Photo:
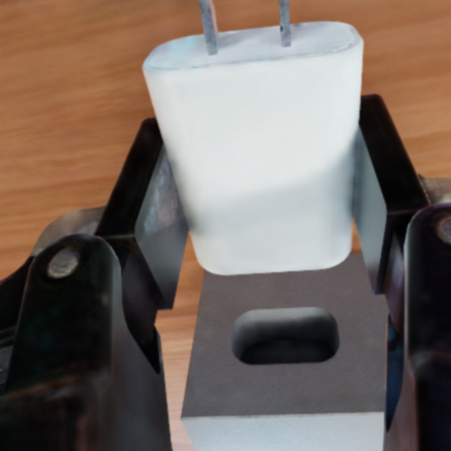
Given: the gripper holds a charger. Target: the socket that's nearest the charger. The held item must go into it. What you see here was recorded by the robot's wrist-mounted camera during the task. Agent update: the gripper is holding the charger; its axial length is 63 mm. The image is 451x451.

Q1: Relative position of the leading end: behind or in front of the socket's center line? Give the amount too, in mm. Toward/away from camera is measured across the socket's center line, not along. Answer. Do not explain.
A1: 11 mm in front
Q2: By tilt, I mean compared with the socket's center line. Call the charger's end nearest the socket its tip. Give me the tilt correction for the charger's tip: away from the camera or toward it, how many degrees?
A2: Away from the camera, 2°
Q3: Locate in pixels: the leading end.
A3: (273, 241)
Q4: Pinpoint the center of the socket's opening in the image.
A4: (284, 334)
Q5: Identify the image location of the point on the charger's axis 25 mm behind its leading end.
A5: (263, 154)
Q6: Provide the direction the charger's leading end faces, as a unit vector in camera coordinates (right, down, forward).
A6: [0.11, 0.75, 0.65]
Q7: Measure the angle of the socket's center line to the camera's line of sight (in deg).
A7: 34
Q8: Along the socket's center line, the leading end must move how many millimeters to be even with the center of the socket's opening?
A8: 58 mm
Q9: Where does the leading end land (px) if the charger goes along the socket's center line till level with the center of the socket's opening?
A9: (285, 361)
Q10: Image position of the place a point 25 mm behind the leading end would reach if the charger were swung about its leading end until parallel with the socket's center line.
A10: (264, 156)
